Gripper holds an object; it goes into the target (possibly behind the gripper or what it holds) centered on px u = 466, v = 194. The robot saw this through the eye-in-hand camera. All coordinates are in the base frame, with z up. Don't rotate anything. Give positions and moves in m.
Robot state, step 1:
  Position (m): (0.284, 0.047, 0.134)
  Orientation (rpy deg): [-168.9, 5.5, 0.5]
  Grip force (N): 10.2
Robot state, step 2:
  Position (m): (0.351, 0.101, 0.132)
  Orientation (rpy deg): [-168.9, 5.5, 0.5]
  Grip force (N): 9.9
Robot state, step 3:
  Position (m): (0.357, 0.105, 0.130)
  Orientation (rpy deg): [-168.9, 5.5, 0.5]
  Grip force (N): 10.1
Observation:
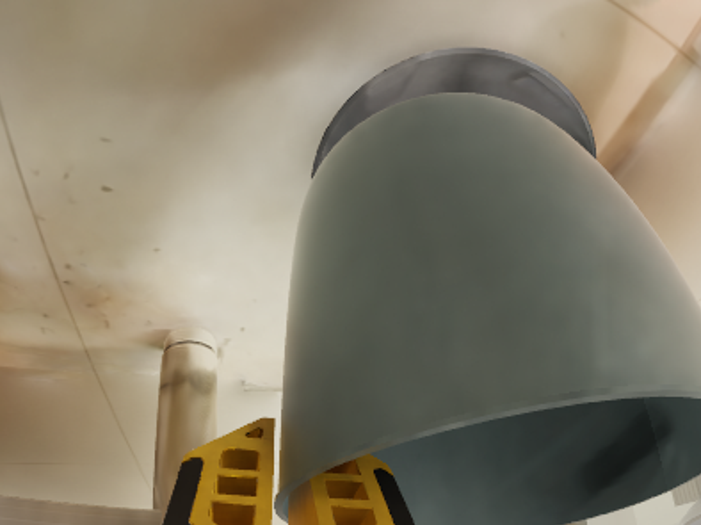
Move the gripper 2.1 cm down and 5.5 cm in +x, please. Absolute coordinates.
(0.412, 0.105, 0.109)
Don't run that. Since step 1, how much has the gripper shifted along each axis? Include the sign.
(0.073, 0.058, -0.004)
